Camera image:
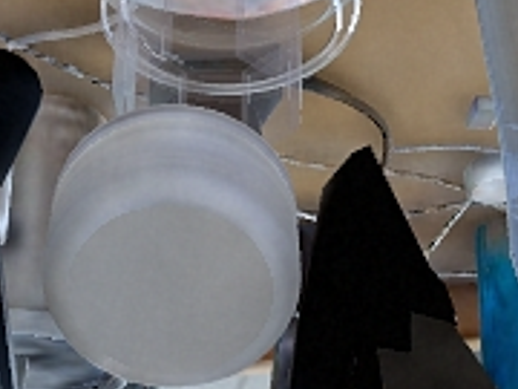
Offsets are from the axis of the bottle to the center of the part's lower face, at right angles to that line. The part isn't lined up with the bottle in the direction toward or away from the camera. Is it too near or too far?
Too far
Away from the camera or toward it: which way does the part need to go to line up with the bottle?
toward
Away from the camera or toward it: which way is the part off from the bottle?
away
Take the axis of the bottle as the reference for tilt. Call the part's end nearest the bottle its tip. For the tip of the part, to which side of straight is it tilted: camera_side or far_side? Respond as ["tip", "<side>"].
["tip", "far_side"]
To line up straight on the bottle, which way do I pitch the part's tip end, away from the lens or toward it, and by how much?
Toward the lens, 29°
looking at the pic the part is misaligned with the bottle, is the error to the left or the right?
to the left
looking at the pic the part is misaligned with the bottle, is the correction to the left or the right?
to the right
